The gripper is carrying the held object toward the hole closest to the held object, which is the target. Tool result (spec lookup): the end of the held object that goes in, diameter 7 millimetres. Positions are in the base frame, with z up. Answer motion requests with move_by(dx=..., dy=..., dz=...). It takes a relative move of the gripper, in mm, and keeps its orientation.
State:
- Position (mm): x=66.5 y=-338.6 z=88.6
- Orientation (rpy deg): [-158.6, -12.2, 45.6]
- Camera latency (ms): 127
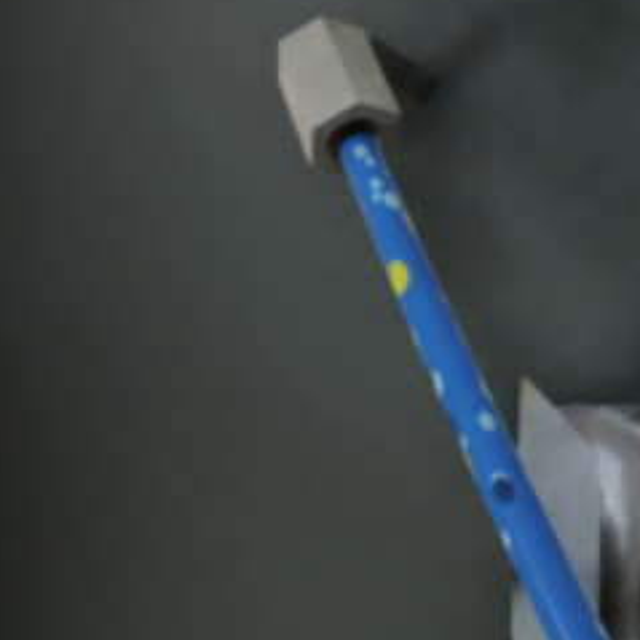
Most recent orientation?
[-158.6, -12.2, 45.6]
